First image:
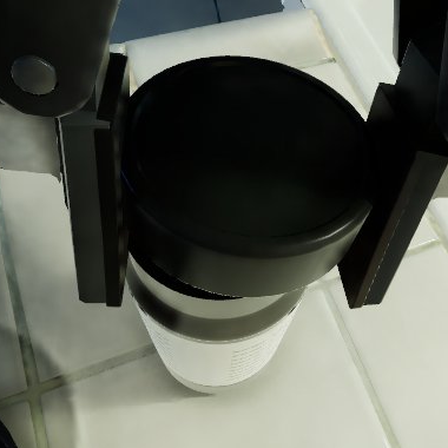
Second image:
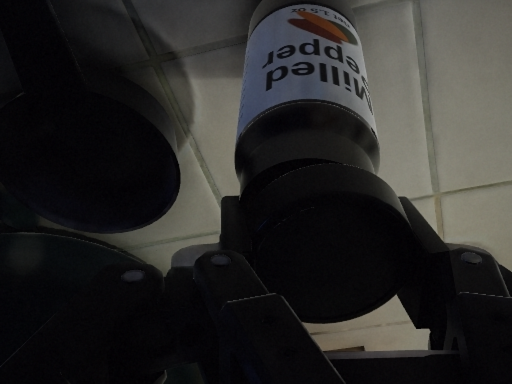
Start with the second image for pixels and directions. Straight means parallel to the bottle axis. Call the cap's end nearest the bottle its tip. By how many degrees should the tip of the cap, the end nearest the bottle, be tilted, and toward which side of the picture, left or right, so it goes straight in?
6° to the right
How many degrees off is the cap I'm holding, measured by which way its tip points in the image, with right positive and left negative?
-6°
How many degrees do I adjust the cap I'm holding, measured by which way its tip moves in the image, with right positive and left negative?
6°
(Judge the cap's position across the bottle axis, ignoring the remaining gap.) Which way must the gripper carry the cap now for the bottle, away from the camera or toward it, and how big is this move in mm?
Toward the camera, 1.2 mm.
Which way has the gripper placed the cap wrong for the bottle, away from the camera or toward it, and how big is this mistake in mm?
Away from the camera, 1.2 mm.
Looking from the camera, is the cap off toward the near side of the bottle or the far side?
Far side
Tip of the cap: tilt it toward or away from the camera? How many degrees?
Toward, 8°
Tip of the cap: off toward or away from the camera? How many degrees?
Away, 8°
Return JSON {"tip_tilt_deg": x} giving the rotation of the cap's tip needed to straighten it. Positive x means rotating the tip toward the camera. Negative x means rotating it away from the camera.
{"tip_tilt_deg": 8}
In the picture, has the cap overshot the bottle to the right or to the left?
It has overshot to the right.
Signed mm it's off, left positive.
-3.8 mm
